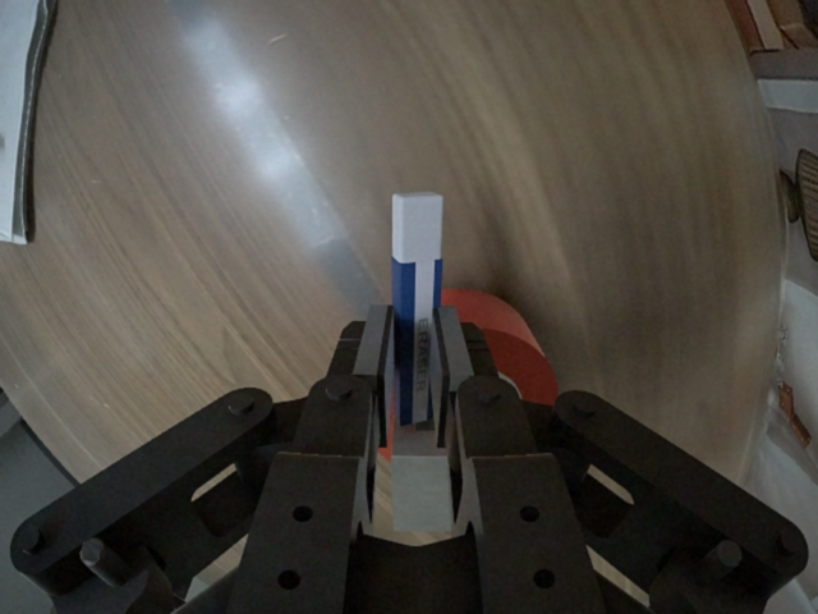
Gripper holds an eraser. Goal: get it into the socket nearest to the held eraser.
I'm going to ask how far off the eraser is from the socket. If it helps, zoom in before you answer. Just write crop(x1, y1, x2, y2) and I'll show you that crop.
crop(300, 280, 480, 460)
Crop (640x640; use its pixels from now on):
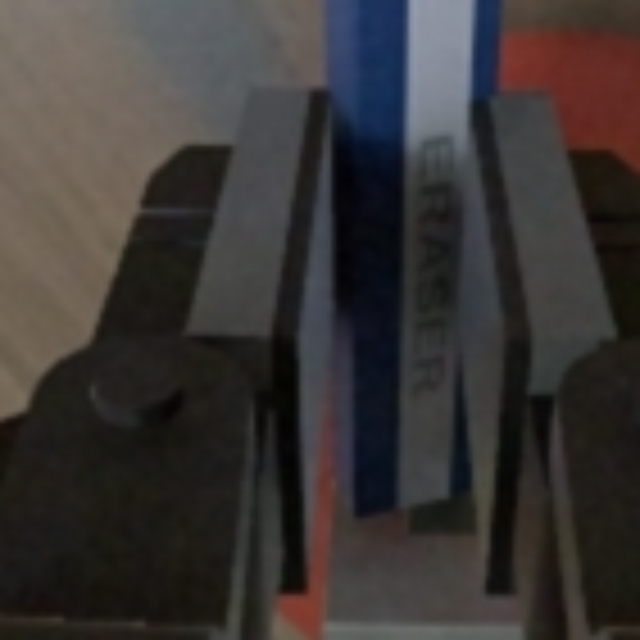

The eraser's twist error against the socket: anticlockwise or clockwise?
The twist error is anticlockwise.

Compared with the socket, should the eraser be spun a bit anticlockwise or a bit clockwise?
clockwise

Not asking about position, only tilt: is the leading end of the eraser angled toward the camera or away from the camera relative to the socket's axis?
away

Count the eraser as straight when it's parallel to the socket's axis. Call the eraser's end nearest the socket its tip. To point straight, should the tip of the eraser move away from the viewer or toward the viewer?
toward

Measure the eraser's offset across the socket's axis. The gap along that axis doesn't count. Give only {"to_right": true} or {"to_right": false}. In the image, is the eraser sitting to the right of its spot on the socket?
{"to_right": false}

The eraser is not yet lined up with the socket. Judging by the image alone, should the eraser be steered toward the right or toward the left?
Toward the right

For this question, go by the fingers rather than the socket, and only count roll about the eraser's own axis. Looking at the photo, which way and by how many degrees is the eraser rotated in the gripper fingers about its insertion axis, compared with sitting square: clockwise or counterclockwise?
counterclockwise, 21°

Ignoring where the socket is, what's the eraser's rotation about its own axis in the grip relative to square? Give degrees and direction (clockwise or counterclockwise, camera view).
21° counterclockwise

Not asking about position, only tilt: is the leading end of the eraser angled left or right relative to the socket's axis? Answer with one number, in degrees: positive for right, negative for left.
0

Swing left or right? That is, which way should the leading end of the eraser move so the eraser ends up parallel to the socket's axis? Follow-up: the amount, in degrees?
0°

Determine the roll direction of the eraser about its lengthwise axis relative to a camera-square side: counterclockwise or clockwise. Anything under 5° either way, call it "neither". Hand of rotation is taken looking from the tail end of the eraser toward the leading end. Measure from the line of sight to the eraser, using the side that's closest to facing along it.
counterclockwise
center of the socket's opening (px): [473, 506]
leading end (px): [401, 483]
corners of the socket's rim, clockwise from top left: [406, 478], [536, 479], [542, 534], [406, 534]
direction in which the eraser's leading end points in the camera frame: [-0.01, 0.89, 0.45]
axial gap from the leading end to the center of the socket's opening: 2.6 mm
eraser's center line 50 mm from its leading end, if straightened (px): [409, 4]
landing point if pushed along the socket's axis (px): [400, 503]
